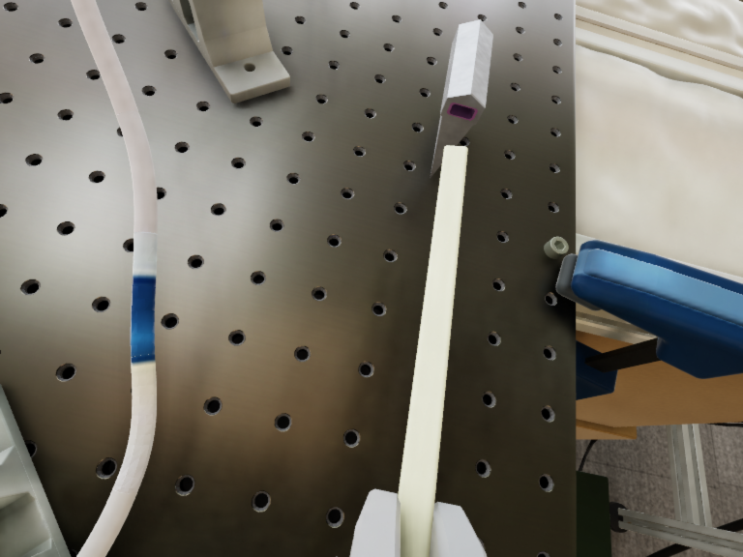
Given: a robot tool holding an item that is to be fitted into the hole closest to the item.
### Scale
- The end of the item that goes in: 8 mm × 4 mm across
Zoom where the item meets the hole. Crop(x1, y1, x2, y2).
crop(390, 60, 570, 240)
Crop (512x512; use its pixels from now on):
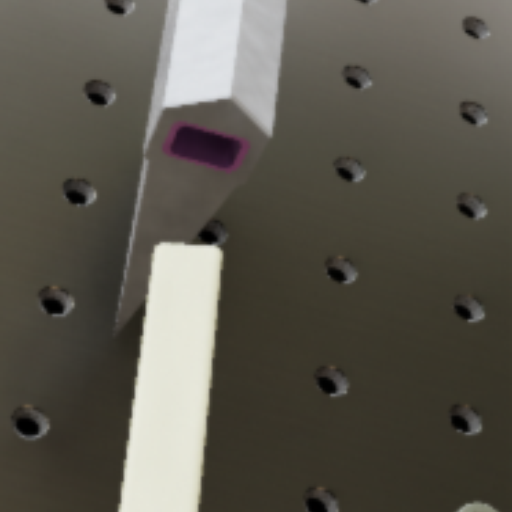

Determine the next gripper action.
Tilt the item's tail end 4 degrees away from the viewer, pivoting on its leading end. Turn it 15 degrees clockwise, as seen from its tail end. Move the item 0.85 cm away from the viewer. Then slide it straight in.
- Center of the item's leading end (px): (187, 254)
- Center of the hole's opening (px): (205, 147)
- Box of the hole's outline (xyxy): [167, 124, 244, 169]
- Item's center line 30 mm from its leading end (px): (165, 453)
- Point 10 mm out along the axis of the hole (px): (198, 202)
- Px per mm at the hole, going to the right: 7.4
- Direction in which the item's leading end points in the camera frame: [0.18, -0.87, 0.46]
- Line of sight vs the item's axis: 43 degrees
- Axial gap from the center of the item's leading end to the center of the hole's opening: 2.70 cm
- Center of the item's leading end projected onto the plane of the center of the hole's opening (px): (210, 94)
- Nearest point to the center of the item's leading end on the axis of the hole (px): (184, 302)
